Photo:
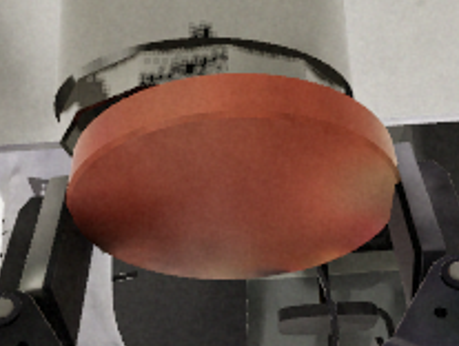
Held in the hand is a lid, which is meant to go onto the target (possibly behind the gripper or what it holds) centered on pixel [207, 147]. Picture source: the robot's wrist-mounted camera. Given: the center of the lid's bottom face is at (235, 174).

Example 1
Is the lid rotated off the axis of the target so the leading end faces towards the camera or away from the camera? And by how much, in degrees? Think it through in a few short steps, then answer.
If it were straight, the lid would be seen about 69° from end-on
It's seen about 58° from end-on
Its rear end leans 69 - 58 = 11° towards the camera, so its leading end points away from the camera
Final answer: Away, 11°
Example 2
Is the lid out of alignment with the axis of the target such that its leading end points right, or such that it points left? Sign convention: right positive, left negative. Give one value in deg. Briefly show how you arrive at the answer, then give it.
Leading end at (235, 174)
10 mm back along its center line: (236, 210)
If it were straight, that would be at (236, 213)
The difference has a component of 0.2 px left
At about 4.31 px/mm, that's 0.2 / 4.31 = 0.0 mm
Its rear end leans asin(0.0 / 10) = 0° that way
Final answer: 0
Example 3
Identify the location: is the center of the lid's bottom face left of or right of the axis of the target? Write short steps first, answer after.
Leading end at (235, 174), target at (207, 147)
Gap along the axis ≈ 7.2 mm
Pushed straight on, it lands at (234, 146)
Its miss has a component of 26.4 px right
Scale that way ≈ 4.14 px/mm
Offset = 26.4 / 4.14 = 6.4 mm
Final answer: Right
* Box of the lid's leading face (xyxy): [73, 72, 394, 245]
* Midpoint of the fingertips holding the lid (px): (237, 162)
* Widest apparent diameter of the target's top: 287 px
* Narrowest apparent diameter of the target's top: 116 px
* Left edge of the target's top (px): (63, 152)
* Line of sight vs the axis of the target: 66°
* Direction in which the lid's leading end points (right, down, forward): [-0.06, -0.83, 0.55]
